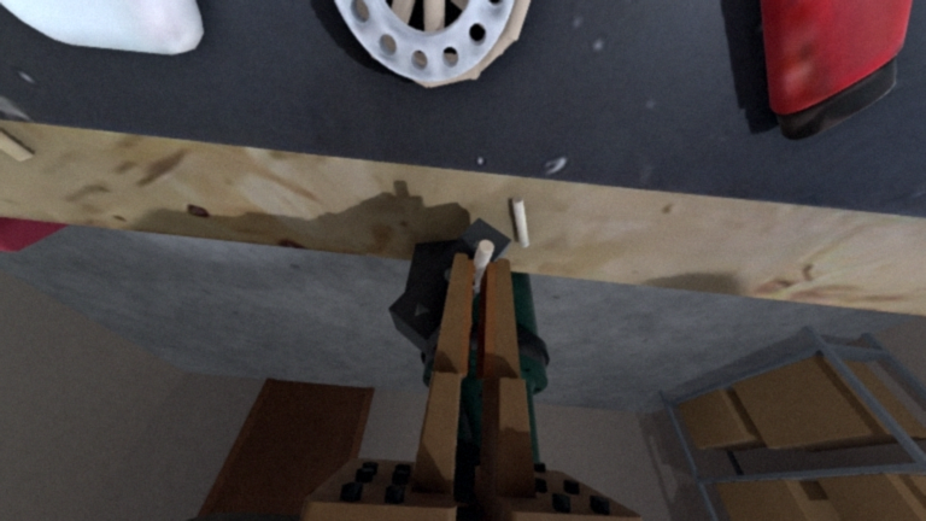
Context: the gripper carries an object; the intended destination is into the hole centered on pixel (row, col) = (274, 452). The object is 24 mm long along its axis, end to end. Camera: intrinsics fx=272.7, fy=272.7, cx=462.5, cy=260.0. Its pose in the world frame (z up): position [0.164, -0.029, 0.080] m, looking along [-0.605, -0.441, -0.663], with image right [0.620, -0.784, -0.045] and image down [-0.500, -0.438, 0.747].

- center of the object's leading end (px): [474, 281]
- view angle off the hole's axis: 26.3°
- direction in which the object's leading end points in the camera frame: [-0.12, 0.53, 0.84]
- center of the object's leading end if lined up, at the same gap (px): [452, 274]
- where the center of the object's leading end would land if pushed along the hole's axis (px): [473, 282]

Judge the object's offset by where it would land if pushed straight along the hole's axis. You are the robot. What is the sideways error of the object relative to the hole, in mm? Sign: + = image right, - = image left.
+8.4 mm

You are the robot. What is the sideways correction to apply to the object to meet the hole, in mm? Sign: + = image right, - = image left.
-8.4 mm

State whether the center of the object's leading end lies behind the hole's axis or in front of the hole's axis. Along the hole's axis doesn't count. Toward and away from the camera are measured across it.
in front

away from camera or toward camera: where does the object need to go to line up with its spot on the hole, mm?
away from camera, 0.8 mm

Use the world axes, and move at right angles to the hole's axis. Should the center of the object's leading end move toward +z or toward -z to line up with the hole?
-z

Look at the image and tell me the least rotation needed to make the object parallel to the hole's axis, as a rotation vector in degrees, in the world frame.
[1, -3, 0]

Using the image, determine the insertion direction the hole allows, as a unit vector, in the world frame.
[-0.84, -0.51, -0.21]

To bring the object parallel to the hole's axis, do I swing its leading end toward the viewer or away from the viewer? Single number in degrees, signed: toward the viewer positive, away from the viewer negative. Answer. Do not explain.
-2.9
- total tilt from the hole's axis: 2.9°
